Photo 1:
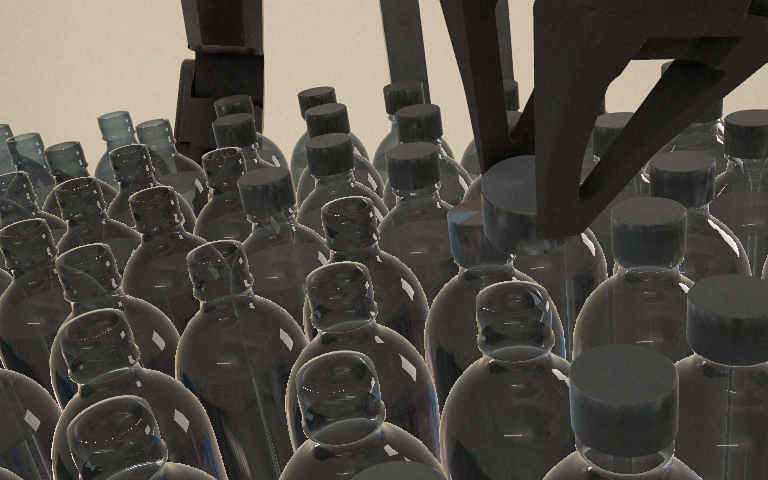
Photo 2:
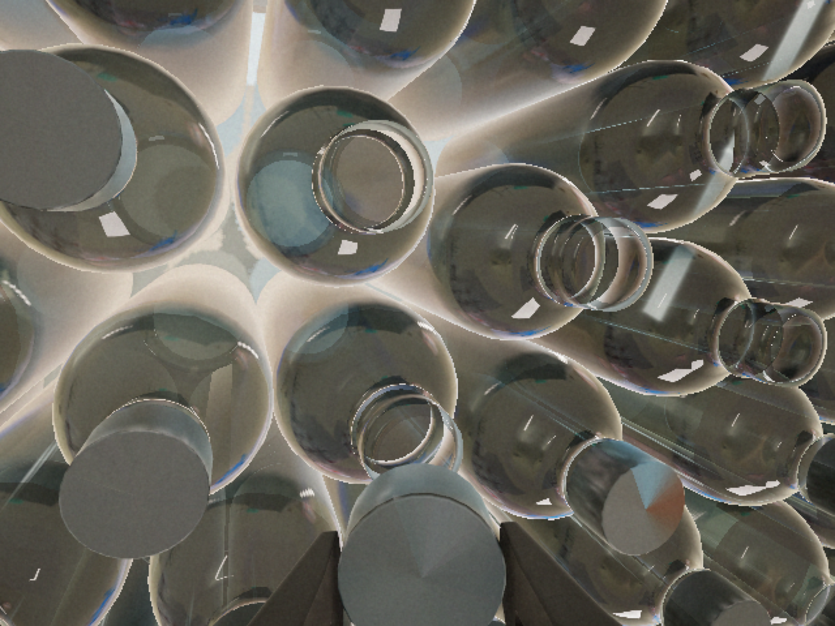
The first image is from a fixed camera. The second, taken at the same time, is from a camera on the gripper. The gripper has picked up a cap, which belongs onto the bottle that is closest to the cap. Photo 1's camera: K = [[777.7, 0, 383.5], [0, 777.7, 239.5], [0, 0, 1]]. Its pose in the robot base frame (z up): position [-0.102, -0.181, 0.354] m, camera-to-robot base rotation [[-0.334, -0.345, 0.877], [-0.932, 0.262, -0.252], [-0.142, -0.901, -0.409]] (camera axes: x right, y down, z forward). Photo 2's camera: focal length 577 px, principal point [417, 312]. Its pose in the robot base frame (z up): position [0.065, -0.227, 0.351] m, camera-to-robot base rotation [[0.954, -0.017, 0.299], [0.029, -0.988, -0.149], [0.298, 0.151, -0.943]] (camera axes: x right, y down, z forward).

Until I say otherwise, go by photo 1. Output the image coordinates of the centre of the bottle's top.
[512, 297]
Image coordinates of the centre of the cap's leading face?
[528, 224]
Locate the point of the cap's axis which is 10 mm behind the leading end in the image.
[527, 200]
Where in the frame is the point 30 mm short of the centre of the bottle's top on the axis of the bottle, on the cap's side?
[505, 216]
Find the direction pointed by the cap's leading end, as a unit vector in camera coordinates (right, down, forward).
[0.15, 0.73, 0.66]
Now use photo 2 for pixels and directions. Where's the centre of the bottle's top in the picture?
[417, 455]
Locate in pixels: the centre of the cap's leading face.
[419, 534]
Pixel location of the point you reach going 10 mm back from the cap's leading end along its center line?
[421, 558]
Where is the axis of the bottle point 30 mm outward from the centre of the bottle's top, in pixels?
[463, 514]
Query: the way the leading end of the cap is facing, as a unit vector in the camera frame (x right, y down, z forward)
[-0.02, -0.04, 1.00]
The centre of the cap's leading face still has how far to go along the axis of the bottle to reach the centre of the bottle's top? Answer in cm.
2.92 cm
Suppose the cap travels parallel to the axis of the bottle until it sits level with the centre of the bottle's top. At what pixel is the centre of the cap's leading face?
[383, 472]
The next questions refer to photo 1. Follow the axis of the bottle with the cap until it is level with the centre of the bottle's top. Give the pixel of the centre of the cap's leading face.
[534, 305]
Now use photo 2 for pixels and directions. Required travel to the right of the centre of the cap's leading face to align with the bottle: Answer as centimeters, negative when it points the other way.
0.87
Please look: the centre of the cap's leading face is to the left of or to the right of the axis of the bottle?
left
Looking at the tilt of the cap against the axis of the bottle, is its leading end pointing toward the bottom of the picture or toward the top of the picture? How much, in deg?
7° down
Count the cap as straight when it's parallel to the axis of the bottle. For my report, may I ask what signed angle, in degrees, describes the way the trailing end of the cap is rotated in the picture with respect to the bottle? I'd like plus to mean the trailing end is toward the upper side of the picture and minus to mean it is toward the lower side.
+7°
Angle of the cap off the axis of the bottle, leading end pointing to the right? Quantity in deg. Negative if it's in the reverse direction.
16
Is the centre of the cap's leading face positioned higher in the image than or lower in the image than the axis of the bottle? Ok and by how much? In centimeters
0.33 cm lower
